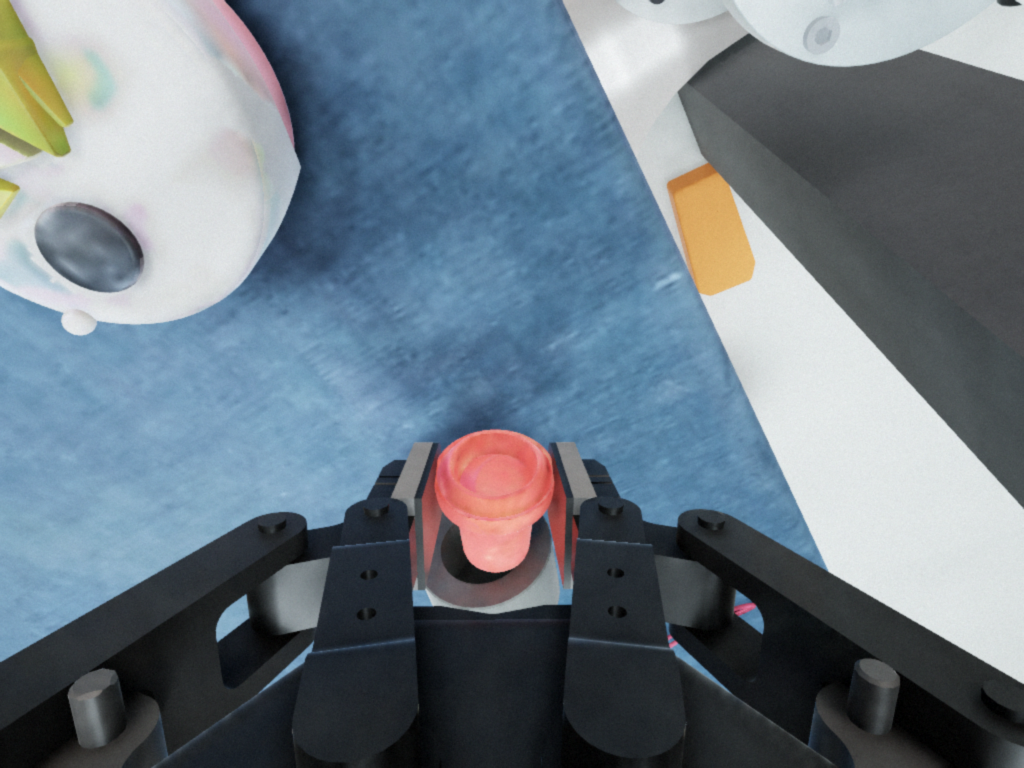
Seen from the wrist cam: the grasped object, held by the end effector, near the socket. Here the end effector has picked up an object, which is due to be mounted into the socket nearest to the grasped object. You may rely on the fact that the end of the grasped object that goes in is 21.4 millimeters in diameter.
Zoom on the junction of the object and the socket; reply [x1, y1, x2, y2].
[380, 380, 620, 620]
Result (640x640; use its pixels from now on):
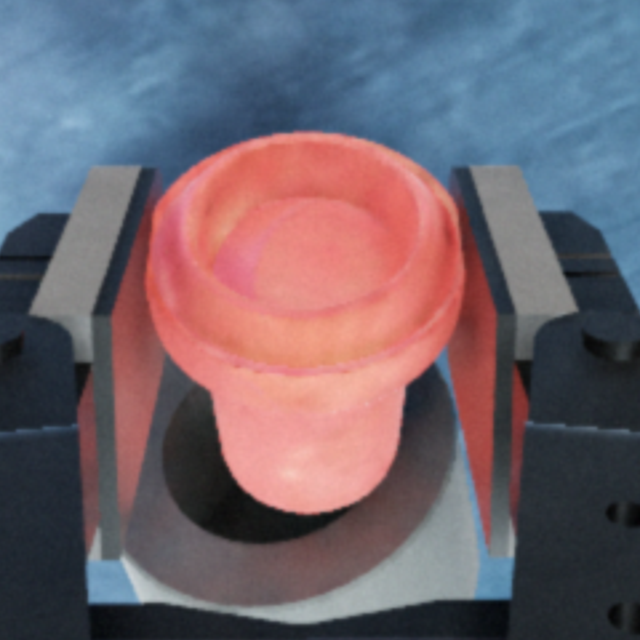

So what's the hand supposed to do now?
Tilt the object's back end 8° to the left, pivoting on its leading end. Shift the object 3.5 mm to the left and 4.5 mm further from the camera. Then guide it straight in.

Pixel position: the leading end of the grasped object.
(310, 444)

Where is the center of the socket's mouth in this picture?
(274, 439)

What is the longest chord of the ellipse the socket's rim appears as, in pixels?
233 px

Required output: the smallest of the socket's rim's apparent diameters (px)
190 px

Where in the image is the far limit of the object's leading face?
(289, 376)

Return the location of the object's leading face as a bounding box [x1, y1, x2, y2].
[223, 374, 395, 521]

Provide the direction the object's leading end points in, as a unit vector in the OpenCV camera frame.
[0.00, 0.78, 0.63]

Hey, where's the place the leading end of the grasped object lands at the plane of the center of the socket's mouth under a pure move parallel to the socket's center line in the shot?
(314, 461)

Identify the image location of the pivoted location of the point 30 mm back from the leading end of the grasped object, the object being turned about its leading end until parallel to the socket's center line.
(259, 262)
